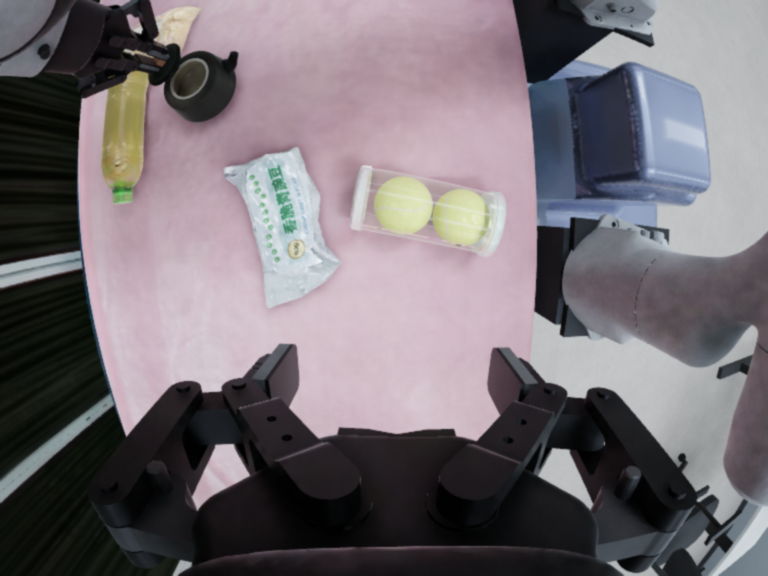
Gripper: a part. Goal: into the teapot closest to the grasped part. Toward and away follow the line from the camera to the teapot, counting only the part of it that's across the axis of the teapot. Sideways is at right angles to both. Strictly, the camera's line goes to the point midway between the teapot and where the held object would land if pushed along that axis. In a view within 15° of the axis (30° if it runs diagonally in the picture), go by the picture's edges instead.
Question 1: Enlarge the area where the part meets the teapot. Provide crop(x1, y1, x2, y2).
crop(100, 10, 220, 130)
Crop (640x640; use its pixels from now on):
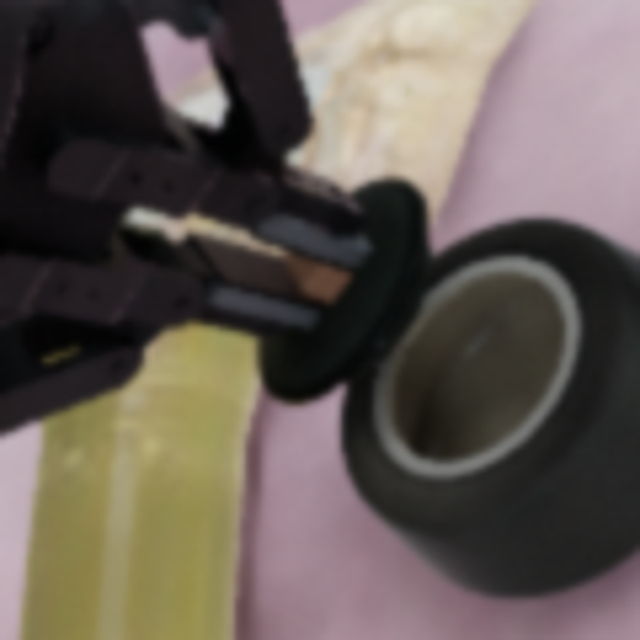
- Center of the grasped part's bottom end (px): [373, 305]
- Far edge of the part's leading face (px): [341, 280]
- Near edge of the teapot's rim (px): [536, 409]
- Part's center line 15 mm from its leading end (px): [330, 284]
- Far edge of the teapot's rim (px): [412, 323]
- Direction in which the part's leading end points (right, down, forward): [0.24, -0.12, 0.96]
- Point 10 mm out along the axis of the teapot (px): [452, 350]
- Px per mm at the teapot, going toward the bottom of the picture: 4.3
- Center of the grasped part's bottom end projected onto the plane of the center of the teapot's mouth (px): [388, 315]
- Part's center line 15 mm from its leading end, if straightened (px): [341, 284]

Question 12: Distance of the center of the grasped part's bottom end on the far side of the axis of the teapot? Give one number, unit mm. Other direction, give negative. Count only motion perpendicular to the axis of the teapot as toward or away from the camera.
+34

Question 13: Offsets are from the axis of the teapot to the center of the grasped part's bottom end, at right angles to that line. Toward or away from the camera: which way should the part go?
Toward the camera

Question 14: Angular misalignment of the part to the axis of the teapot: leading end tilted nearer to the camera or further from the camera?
Nearer

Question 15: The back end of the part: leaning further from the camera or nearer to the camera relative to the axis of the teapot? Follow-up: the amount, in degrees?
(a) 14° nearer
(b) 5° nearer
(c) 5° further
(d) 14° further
d
